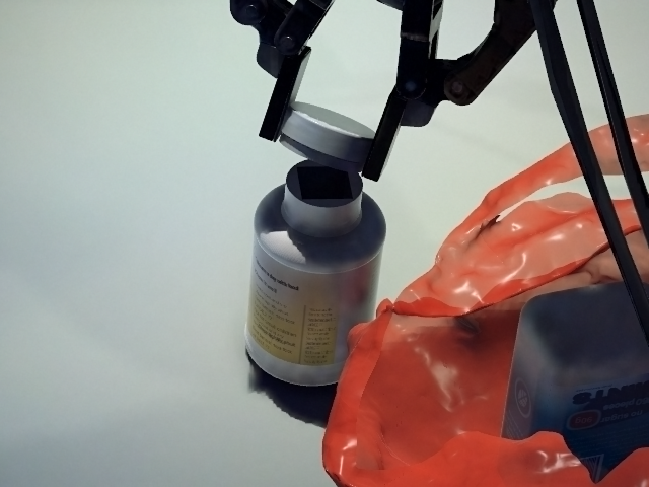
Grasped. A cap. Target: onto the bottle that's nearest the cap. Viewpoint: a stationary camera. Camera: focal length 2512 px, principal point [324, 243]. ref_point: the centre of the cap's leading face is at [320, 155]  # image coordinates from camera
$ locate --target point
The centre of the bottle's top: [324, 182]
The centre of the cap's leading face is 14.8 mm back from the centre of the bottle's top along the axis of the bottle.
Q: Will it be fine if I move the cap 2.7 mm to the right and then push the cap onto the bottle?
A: Not yet. Tilt the cap's top 15 deg to the left and 28 deg toward the viewer, pivoting on its leading end. Then make that move, and push it straight on.

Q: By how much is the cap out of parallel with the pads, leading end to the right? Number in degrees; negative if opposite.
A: -1
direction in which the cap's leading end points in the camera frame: [-0.35, 0.91, 0.22]
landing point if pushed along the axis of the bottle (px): [317, 183]
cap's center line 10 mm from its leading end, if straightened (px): [322, 136]
